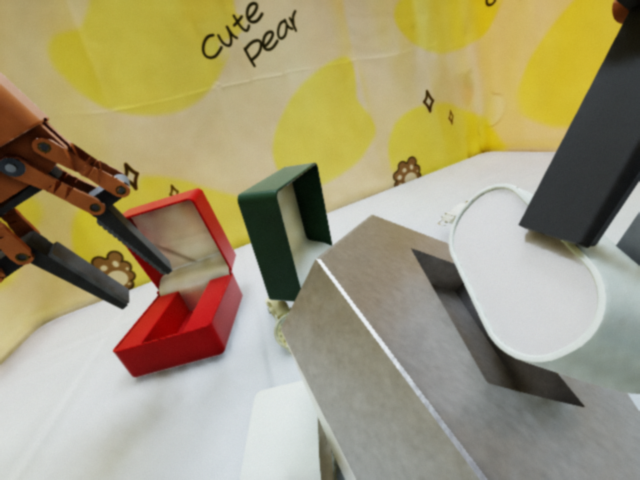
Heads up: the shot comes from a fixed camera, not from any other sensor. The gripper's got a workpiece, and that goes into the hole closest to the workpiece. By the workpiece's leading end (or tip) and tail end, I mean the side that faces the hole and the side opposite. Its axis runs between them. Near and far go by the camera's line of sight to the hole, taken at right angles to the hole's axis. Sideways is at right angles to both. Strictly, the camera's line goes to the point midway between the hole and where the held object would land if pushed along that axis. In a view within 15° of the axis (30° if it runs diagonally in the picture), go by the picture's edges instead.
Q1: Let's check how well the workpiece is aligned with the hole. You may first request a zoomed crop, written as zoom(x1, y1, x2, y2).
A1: zoom(250, 90, 640, 480)
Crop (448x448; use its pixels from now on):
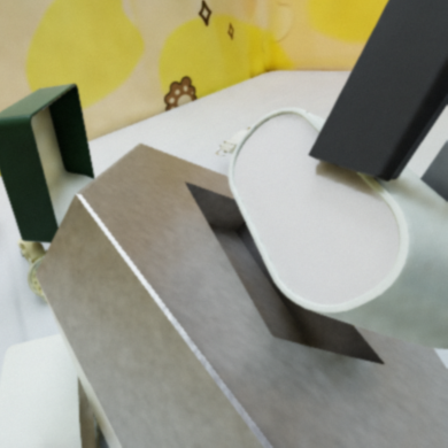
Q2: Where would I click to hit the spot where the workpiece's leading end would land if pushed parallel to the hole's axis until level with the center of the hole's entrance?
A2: (277, 260)
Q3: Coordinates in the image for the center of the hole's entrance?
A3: (262, 252)
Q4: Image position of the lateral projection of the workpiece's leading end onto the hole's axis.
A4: (277, 237)
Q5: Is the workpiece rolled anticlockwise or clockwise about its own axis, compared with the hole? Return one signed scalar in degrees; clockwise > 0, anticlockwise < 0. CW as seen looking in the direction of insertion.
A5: 1
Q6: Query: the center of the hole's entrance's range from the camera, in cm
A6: 14.6 cm
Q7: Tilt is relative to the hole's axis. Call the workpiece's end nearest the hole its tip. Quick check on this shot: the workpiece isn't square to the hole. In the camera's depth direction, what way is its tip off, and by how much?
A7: Away from the camera, 5°
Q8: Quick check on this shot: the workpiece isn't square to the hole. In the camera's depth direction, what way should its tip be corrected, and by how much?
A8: Toward the camera, 5°
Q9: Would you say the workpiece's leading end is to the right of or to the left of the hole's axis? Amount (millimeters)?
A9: 5.2 mm right
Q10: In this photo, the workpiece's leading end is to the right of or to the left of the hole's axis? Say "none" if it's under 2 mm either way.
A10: Right
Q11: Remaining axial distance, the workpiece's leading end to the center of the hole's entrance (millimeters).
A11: 8.2 mm
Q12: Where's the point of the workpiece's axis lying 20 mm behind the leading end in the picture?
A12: (339, 211)
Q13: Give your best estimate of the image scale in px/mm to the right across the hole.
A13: 3.0
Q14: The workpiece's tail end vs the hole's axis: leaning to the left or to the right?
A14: Right
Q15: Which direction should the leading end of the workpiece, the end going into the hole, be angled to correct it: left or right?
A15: right
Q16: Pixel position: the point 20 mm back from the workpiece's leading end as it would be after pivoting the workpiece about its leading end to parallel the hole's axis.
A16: (332, 205)
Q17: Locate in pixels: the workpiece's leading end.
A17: (292, 245)
